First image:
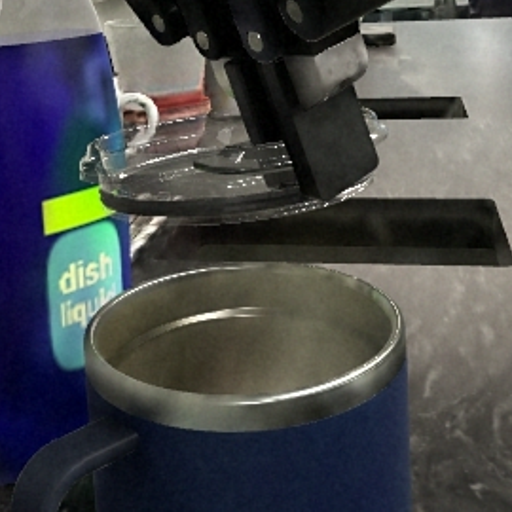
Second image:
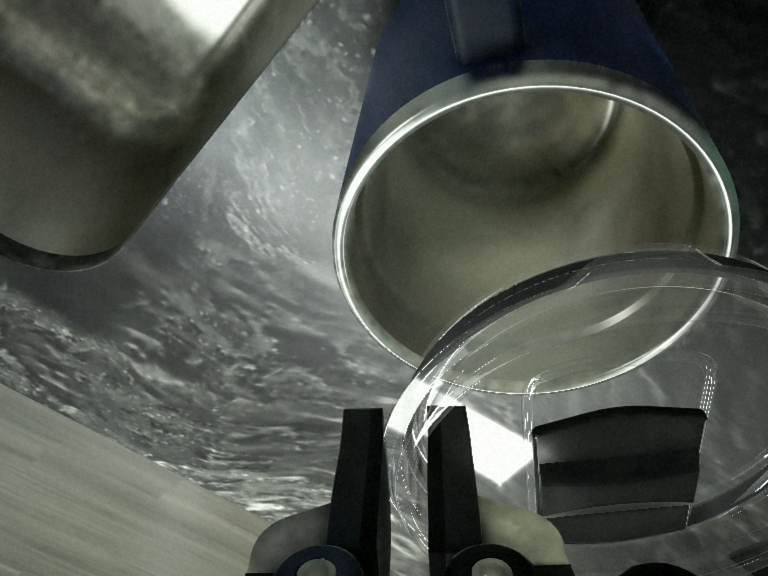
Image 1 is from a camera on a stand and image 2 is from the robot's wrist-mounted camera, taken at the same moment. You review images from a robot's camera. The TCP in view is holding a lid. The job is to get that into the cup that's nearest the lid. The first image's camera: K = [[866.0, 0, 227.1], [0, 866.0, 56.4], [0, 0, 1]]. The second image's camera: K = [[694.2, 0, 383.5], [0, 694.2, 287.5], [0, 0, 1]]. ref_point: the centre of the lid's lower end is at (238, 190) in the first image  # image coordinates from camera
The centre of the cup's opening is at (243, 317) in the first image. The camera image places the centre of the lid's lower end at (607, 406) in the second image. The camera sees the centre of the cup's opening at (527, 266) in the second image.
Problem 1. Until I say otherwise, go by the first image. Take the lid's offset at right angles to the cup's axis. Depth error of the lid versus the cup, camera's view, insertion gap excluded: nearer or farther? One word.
farther
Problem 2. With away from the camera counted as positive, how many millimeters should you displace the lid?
-17.4 mm
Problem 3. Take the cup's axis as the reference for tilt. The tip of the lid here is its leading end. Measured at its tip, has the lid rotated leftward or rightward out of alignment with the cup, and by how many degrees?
Rightward, 3°
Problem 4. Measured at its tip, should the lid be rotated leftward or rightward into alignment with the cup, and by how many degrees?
Leftward, 3°
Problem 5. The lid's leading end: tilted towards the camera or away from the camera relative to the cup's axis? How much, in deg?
towards, 4 degrees
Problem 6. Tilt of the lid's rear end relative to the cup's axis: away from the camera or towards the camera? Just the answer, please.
away
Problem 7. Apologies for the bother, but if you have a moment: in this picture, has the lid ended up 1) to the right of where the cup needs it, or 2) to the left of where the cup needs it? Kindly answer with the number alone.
1
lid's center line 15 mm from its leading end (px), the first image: (233, 140)
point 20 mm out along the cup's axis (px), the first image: (239, 249)
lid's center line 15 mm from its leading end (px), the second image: (628, 470)
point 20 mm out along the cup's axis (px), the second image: (533, 327)
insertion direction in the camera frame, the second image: [0.09, -0.64, 0.76]
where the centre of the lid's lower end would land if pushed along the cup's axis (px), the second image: (586, 300)
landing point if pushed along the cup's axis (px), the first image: (244, 293)
